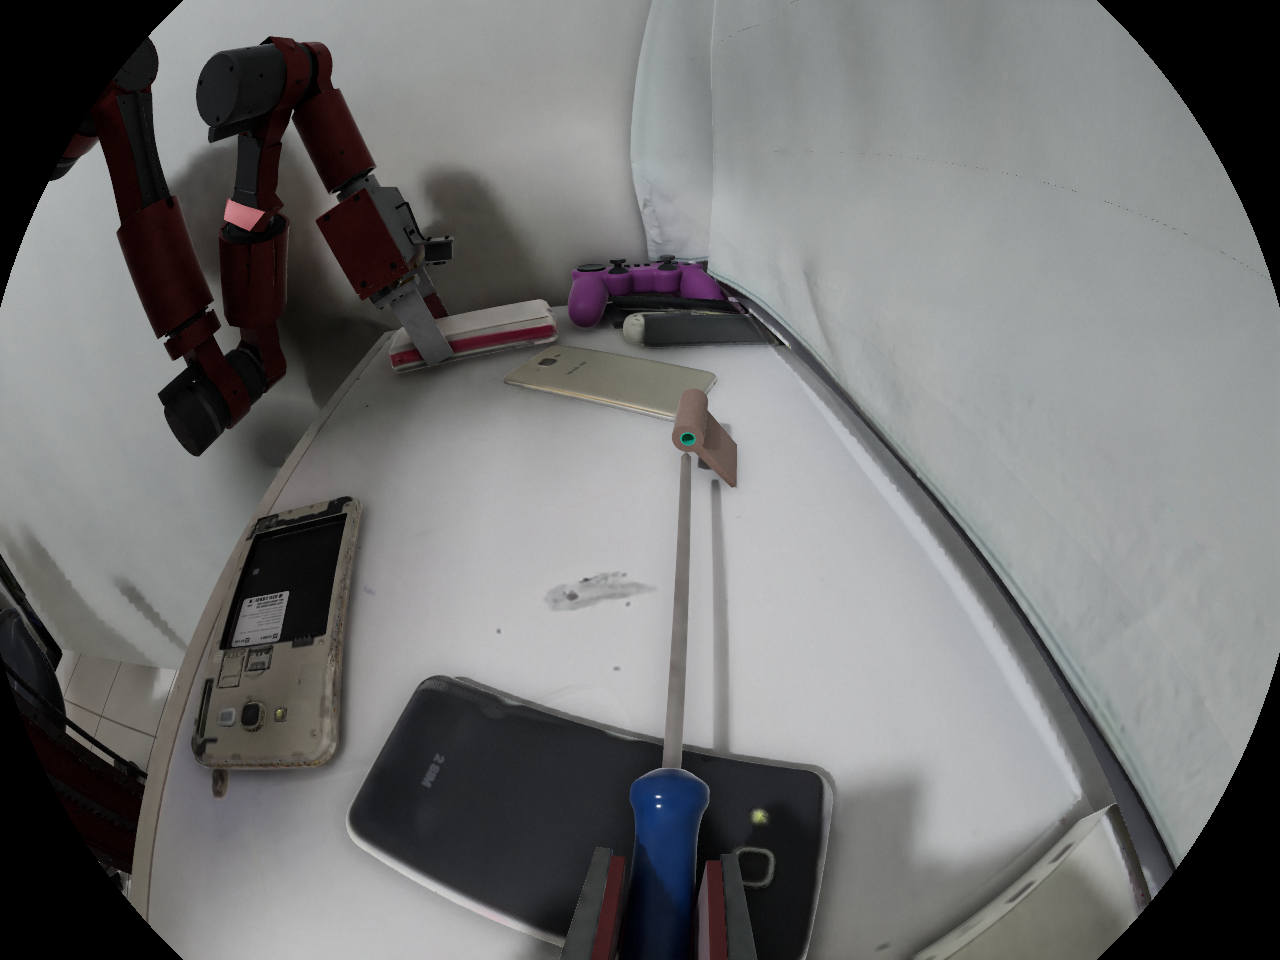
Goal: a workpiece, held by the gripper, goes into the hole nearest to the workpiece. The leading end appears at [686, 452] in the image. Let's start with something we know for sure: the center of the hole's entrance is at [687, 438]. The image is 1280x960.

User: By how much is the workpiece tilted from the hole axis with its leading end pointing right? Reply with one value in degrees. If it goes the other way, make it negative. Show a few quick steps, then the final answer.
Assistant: Leading end at [686, 452]
50 mm back along its center line: [684, 527]
If it were straight, that would be at [673, 527]
The difference has a component of 10.3 px right
At about 2.64 px/mm, that's 10.3 / 2.64 = 3.9 mm
Its tail end leans asin(3.9 / 50) = 4° that way, so its leading end points left
So: -4
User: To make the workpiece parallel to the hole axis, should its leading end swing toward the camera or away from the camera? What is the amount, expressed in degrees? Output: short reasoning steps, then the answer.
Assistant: Leading end at [686, 452]
50 mm back along its center line: [684, 527]
If it were straight, that would be at [673, 527]
The difference has a component of 1.7 px toward the camera
At about 1.88 px/mm, that's 1.7 / 1.88 = 0.9 mm
Its tail end leans asin(0.9 / 50) = 1° that way, so its leading end points away from the camera
So: Toward, 1 degree
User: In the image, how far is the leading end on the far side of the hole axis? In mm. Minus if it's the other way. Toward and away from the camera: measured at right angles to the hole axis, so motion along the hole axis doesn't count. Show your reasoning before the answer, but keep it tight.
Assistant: Leading end at [686, 452], hole at [687, 438]
Gap along the axis ≈ 12.3 mm
Pushed straight in, it lands at [688, 437]
Its miss has a component of 1.2 px toward the camera
Scale that way ≈ 1.72 px/mm
Offset = 1.2 / 1.72 = 0.7 mm
So: -0.7
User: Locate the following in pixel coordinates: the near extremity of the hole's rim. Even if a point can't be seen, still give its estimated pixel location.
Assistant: [688, 433]
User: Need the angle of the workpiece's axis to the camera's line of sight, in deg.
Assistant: 34 degrees
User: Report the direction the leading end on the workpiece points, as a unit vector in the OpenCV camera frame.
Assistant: [0.09, -0.61, 0.78]
